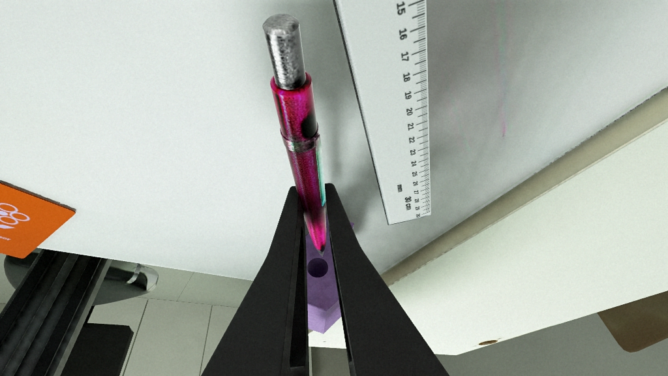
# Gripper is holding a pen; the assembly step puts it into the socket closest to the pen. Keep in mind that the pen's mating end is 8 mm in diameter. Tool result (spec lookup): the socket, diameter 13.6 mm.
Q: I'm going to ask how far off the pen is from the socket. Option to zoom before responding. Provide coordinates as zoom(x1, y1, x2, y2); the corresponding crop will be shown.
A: zoom(270, 200, 370, 300)
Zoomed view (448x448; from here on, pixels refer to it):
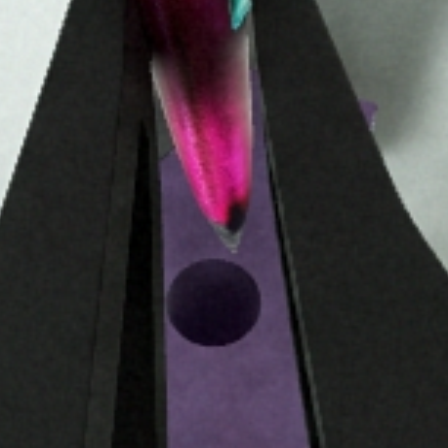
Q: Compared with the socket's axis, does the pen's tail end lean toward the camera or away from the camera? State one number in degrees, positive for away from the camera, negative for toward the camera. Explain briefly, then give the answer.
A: Leading end at (233, 249)
50 mm back along its center line: (209, 111)
If it were straight, that would be at (248, 33)
The difference has a component of 73.7 px toward the camera
At about 7.35 px/mm, that's 73.7 / 7.35 = 10.0 mm
Its tail end leans asin(10.0 / 50) = 12° that way, so its leading end points away from the camera
Final answer: -12
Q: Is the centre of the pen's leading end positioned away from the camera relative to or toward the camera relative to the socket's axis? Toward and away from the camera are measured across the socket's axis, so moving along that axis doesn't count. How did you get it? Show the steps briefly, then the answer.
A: Leading end at (233, 249), socket at (213, 301)
Gap along the axis ≈ 7.1 mm
Pushed straight in, it lands at (232, 272)
Its miss has a component of 30.2 px away from the camera
Scale that way ≈ 6.38 px/mm
Offset = 30.2 / 6.38 = 4.7 mm
Final answer: Away
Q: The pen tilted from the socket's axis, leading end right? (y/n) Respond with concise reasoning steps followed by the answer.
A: Leading end at (233, 249)
50 mm back along its center line: (209, 111)
If it were straight, that would be at (248, 33)
The difference has a component of 34.8 px left
At about 9.11 px/mm, that's 34.8 / 9.11 = 3.8 mm
Its tail end leans asin(3.8 / 50) = 4° that way, so its leading end points right
Final answer: Yes
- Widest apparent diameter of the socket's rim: 95 px
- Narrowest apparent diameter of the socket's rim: 87 px
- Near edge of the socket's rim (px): (210, 347)
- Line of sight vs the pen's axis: 17 deg
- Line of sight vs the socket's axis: 26 deg
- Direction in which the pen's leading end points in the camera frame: [0.02, 0.50, 0.86]
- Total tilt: 12 deg
